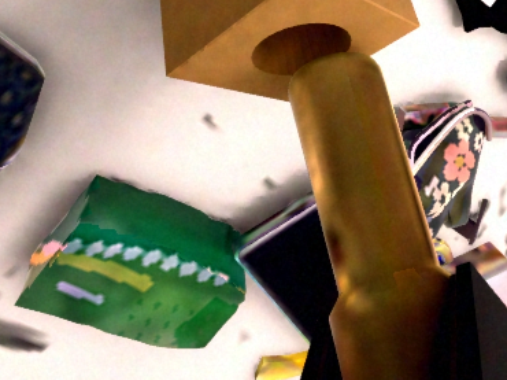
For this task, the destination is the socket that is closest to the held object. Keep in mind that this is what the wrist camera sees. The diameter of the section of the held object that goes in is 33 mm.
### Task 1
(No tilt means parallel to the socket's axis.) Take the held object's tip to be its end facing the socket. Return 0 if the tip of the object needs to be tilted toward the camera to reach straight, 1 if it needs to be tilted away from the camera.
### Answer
0
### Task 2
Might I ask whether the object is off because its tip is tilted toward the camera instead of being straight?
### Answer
No
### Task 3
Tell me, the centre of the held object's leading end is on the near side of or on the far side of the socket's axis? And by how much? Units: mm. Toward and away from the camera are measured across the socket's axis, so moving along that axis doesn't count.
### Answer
7.6 mm to the far side
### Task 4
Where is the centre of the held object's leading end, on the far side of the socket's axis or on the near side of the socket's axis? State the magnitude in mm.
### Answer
7.6 mm to the far side
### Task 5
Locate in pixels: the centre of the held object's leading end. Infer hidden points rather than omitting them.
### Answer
(333, 77)
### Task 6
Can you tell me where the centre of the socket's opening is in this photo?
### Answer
(302, 51)
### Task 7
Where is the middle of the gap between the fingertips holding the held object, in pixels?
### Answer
(415, 320)
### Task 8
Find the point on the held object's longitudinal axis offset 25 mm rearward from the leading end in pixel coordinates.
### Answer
(351, 143)
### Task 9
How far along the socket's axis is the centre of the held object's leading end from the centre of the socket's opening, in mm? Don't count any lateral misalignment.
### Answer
9.0 mm
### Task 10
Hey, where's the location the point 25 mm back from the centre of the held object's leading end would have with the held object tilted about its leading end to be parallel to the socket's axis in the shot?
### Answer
(351, 146)
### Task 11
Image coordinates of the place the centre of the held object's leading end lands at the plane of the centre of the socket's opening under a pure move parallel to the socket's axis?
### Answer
(328, 55)
